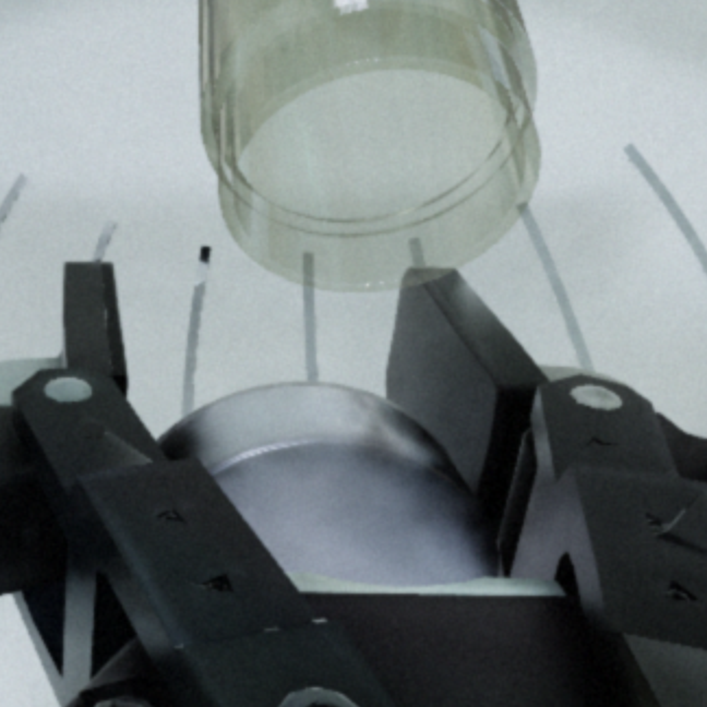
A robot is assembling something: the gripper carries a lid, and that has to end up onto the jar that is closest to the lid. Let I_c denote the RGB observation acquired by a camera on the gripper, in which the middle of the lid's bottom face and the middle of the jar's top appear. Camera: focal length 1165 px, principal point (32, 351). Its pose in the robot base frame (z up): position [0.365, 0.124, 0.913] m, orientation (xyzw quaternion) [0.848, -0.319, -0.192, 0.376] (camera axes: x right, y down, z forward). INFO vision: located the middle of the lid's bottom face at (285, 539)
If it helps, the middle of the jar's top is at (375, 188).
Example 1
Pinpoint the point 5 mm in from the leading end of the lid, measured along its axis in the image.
(294, 562)
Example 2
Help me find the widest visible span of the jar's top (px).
326
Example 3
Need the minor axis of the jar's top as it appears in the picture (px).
230
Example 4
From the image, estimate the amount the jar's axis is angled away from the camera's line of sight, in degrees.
43
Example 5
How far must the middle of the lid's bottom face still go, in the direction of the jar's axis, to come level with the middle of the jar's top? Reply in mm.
33.6 mm
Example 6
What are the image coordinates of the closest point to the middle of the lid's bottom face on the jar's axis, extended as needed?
(408, 400)
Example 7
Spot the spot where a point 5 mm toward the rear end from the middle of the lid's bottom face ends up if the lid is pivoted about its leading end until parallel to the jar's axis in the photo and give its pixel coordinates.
(287, 574)
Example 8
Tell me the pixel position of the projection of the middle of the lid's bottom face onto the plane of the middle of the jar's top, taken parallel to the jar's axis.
(272, 338)
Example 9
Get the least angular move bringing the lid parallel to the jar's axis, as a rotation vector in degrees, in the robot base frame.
[15, -22, 0]
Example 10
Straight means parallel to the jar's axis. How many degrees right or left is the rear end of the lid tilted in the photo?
11° right.
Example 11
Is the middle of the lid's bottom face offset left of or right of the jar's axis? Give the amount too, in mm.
15.2 mm left
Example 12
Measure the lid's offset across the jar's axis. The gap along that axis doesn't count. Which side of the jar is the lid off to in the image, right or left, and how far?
Left, 15.2 mm
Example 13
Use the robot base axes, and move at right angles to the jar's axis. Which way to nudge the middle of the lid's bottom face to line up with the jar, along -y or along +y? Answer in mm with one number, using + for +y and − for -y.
15.7
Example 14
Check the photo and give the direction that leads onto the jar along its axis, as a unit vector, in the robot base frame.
[0.00, 0.00, -1.00]
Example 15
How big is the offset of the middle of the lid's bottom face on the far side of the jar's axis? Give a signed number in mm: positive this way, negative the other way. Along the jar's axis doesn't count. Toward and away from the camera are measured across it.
26.3
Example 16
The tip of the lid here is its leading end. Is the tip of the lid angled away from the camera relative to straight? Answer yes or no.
yes
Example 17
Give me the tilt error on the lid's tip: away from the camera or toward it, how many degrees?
Away from the camera, 24°
